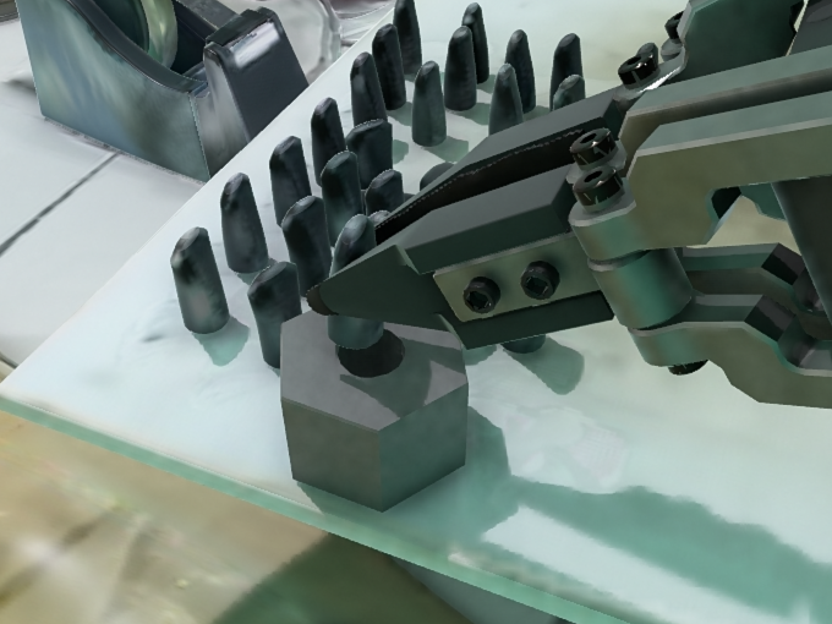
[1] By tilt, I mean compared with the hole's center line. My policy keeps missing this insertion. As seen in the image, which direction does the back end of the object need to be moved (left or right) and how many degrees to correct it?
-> Left, 2.8 degrees
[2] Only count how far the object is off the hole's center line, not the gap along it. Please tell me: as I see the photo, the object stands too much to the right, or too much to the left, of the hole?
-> Too much to the left
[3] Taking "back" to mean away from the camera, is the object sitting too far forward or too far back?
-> too far back
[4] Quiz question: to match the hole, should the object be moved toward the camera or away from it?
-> Toward it
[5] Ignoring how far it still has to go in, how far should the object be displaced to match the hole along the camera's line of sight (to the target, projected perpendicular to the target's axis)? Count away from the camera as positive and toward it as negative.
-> -3.2 mm
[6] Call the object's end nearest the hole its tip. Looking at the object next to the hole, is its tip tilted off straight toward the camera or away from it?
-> Its tip is tilted off toward the camera.
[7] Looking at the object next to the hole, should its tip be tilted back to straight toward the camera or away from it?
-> Its tip should be tilted back away from the camera.
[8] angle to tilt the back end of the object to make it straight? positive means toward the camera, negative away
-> +1.8°
